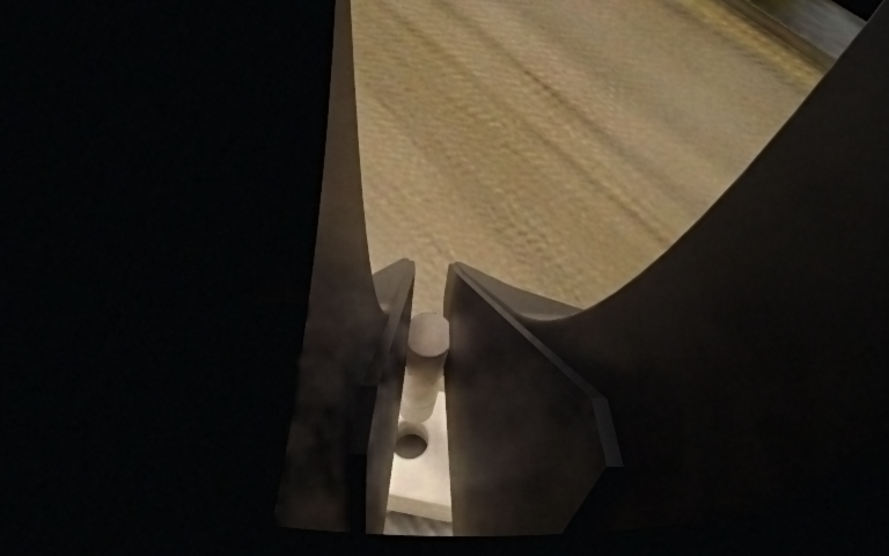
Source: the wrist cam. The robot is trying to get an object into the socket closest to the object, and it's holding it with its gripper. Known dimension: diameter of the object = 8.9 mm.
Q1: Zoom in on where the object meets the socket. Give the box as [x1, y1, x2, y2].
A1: [360, 350, 490, 480]
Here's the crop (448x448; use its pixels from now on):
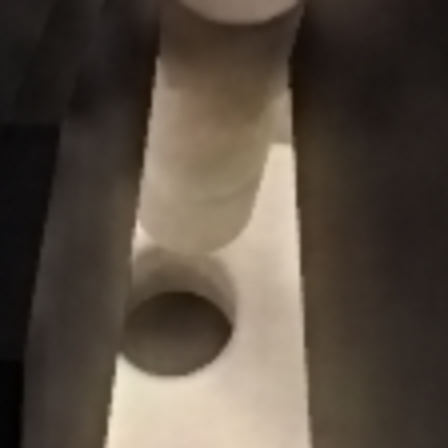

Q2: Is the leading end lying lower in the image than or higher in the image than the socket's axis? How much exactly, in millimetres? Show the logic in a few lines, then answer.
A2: Leading end at (193, 195), socket at (170, 307)
Gap along the axis ≈ 10.9 mm
Pushed straight in, it lands at (196, 237)
Its miss has a component of 71.0 px up in the image
Scale that way ≈ 13.17 px/mm
Offset = 71.0 / 13.17 = 5.4 mm
Answer: higher, 5.4 mm

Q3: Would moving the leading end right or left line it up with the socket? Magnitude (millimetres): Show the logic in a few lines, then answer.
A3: Leading end at (193, 195), socket at (170, 307)
Gap along the axis ≈ 10.9 mm
Pushed straight in, it lands at (196, 237)
Its miss has a component of 23.7 px right
Scale that way ≈ 13.24 px/mm
Offset = 23.7 / 13.24 = 1.8 mm
Answer: left, 1.8 mm

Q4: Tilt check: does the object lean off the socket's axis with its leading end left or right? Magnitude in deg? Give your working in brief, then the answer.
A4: Leading end at (193, 195)
30 mm back along its center line: (218, 57)
If it were straight, that would be at (181, 48)
The difference has a component of 36.4 px right
At about 16.79 px/mm, that's 36.4 / 16.79 = 2.2 mm
Its tail end leans asin(2.2 / 30) = 4° that way, so its leading end points left
Answer: left, 4°

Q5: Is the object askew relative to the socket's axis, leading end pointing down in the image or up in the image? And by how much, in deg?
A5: up, 1°

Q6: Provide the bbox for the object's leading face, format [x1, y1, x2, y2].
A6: [131, 135, 254, 256]

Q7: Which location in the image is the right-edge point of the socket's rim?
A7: (239, 308)

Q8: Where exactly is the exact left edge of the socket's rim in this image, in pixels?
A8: (101, 307)

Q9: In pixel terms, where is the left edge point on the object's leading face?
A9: (131, 193)

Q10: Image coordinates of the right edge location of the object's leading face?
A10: (254, 196)

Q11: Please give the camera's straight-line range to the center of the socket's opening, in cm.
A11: 16.9 cm

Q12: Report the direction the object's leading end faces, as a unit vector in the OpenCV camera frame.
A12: [-0.09, 0.45, 0.89]

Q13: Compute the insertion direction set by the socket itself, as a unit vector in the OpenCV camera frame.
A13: [-0.02, 0.47, 0.88]
